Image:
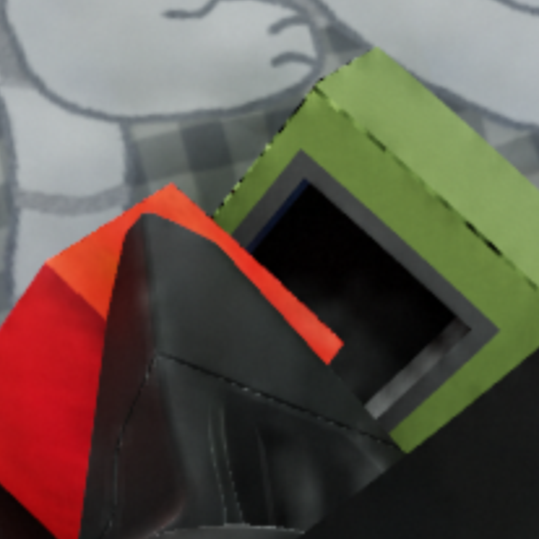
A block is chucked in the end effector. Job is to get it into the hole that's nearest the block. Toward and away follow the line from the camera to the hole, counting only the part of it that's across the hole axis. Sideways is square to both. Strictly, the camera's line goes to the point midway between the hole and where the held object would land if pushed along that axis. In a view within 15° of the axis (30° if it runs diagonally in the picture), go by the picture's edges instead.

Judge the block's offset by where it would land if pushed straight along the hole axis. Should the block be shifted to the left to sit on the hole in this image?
No
